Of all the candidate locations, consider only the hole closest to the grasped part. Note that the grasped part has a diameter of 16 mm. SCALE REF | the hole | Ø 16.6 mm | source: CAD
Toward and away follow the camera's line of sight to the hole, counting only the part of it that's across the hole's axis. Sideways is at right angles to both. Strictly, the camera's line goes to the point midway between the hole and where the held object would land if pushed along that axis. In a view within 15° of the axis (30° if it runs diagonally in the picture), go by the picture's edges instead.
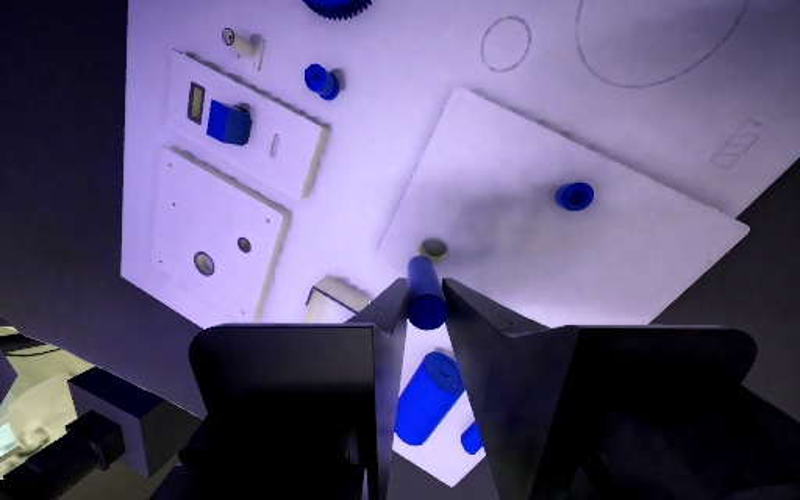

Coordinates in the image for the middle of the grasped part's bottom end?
[420, 268]
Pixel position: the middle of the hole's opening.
[433, 250]
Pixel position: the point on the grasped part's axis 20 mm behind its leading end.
[422, 282]
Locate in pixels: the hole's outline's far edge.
[427, 262]
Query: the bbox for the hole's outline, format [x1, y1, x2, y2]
[419, 237, 447, 264]
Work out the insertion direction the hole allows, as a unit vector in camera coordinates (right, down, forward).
[0.24, -0.27, 0.93]
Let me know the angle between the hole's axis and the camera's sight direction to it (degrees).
17
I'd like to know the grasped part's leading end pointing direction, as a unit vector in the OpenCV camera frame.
[0.03, -0.28, 0.96]
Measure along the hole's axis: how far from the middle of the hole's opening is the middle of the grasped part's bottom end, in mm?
Can't tell exactly from this far: about 1 to 17 mm. A closer look would settle it.
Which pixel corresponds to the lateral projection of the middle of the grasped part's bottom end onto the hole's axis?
[431, 255]
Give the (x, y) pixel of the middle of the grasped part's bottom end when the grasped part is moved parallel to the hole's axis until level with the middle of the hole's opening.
[422, 263]
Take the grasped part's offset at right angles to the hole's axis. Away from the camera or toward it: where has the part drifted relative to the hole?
Away from it
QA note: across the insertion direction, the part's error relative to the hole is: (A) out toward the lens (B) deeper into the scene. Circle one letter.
B
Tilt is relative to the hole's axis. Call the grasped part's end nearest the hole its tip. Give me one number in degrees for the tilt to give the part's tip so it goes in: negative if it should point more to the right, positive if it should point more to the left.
-12°
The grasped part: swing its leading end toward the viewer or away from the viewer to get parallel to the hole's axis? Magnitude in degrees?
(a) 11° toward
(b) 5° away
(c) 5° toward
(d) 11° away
c
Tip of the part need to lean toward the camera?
Yes
